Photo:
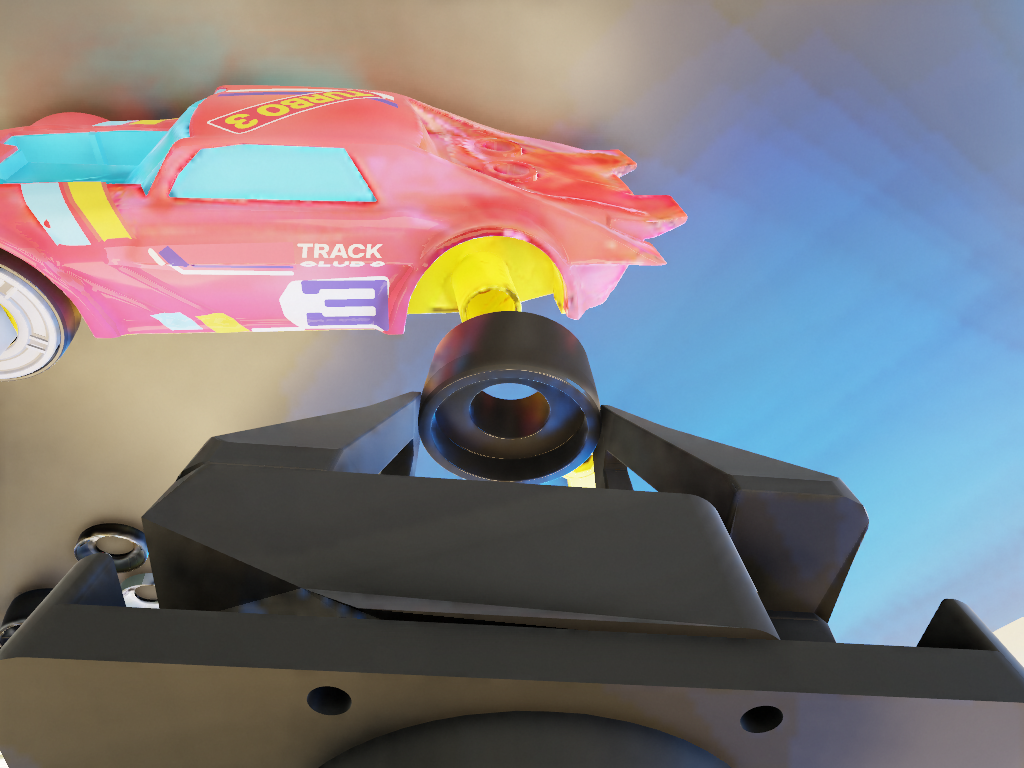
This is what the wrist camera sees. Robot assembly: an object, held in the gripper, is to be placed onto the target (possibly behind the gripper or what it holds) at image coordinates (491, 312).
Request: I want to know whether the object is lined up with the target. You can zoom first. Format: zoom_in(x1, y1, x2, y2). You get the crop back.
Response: zoom_in(380, 210, 640, 470)
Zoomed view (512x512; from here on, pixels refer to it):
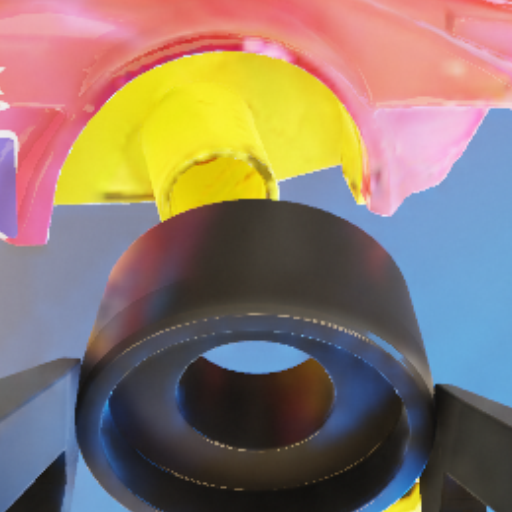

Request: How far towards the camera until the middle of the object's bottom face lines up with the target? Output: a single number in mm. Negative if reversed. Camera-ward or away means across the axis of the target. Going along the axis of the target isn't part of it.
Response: 0.0

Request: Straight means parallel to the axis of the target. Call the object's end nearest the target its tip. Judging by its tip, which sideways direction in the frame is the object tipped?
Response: Right

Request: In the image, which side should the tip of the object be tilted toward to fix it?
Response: Left

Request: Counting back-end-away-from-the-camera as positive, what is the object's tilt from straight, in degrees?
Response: 3.1 degrees

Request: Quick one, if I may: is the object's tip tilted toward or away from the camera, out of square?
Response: Toward

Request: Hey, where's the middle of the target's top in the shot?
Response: (219, 202)

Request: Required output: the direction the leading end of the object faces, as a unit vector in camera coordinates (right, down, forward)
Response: [0.01, -0.70, 0.71]

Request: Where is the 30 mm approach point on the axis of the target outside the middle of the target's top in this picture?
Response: (253, 311)

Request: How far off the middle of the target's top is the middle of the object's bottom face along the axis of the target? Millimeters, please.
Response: 31.9 mm

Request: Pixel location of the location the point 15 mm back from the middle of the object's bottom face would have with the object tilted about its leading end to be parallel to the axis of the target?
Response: (278, 387)

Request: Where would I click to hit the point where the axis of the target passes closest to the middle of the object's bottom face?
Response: (256, 319)

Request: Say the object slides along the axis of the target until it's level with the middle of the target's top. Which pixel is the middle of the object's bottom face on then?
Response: (219, 202)
